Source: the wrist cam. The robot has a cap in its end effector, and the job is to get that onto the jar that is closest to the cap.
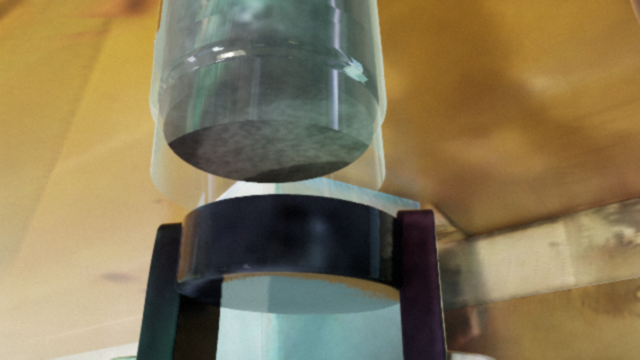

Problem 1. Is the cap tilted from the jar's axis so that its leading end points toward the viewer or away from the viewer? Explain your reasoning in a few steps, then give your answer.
If it were straight, the cap would be seen about 69° from end-on
It's seen about 73° from end-on
Its back end leans 73 - 69 = 4° away from the viewer, so its leading end points toward the viewer
Final answer: toward
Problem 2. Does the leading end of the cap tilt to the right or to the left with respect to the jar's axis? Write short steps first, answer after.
Leading end at (295, 232)
10 mm back along its center line: (292, 281)
If it were straight, that would be at (296, 281)
The difference has a component of 3.0 px to the left
At about 5.15 px/mm, that's 3.0 / 5.15 = 0.6 mm
Its back end leans asin(0.6 / 10) = 3° that way, so its leading end points to the right
Final answer: right
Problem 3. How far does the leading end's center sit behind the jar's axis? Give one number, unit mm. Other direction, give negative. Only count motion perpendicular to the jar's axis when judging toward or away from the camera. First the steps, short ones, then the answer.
Leading end at (295, 232), jar at (270, 138)
Gap along the axis ≈ 10.1 mm
Pushed straight on, it lands at (294, 187)
Its miss has a component of 48.6 px away from the viewer
Scale that way ≈ 2.39 px/mm
Offset = 48.6 / 2.39 = 20.3 mm
Final answer: 20.3
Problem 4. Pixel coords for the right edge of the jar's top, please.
(373, 138)
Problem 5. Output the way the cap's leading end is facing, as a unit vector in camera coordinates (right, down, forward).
[0.03, -0.92, 0.38]
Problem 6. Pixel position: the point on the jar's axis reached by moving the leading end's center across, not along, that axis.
(269, 190)
